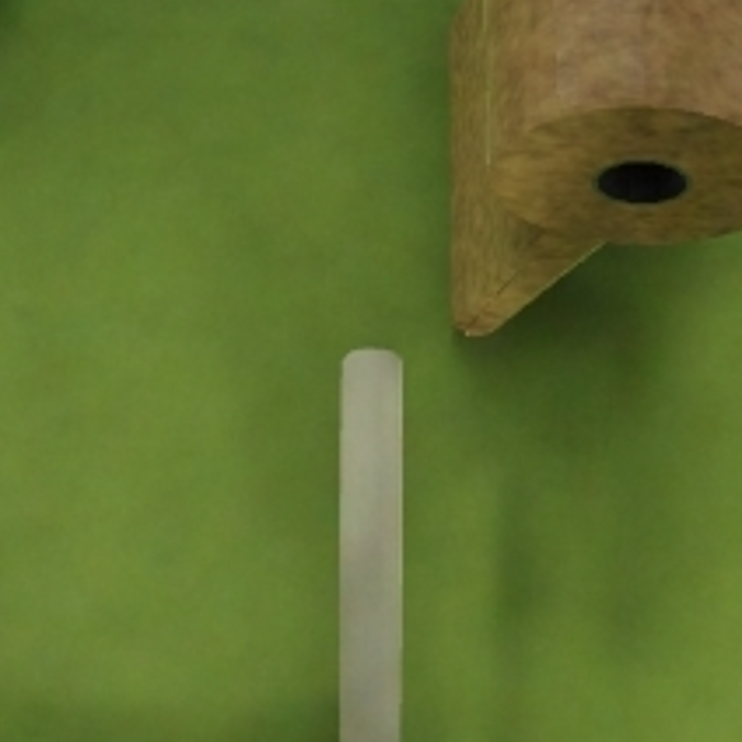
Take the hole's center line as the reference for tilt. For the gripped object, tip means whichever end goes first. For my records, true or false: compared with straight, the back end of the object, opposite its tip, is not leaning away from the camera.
False
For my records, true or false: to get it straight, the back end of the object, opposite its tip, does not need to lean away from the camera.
True
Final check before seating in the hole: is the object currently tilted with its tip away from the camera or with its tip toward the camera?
It is tilted with its tip 5° toward the camera.
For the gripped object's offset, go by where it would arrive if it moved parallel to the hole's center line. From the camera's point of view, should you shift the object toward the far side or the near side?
The far side
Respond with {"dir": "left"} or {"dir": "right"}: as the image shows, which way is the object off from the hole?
{"dir": "left"}
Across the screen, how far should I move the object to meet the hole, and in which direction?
19.9 mm to the right
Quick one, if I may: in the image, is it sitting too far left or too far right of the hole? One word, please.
left
